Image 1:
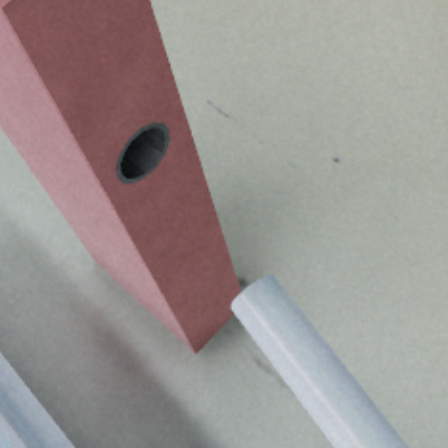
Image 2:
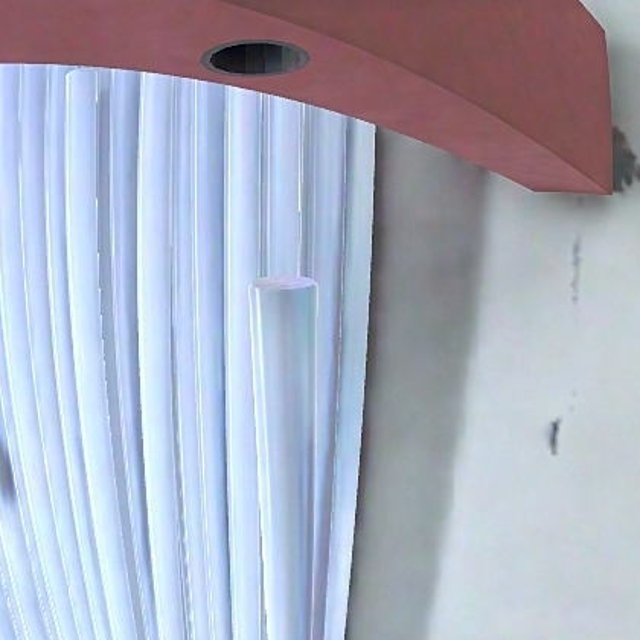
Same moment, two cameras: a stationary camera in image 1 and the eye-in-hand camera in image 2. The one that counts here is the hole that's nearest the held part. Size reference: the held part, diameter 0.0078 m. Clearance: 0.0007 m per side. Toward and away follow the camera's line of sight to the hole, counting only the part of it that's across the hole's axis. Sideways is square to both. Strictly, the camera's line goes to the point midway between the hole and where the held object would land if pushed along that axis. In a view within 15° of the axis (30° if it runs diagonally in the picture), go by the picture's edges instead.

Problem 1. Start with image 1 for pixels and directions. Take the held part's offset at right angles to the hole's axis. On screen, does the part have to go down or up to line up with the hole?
Up

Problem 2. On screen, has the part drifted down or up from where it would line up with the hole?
Down

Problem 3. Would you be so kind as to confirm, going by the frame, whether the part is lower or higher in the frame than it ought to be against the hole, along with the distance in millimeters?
Lower, 5.4 mm

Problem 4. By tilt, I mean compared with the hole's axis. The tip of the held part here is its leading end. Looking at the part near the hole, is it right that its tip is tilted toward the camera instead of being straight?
Yes

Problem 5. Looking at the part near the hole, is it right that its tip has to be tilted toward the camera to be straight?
No

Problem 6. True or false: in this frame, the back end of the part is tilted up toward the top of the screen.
False

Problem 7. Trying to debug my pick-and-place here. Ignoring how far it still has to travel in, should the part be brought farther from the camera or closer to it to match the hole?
Closer

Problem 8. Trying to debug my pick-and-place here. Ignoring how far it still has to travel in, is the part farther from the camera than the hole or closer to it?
Farther

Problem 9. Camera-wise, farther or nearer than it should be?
Farther
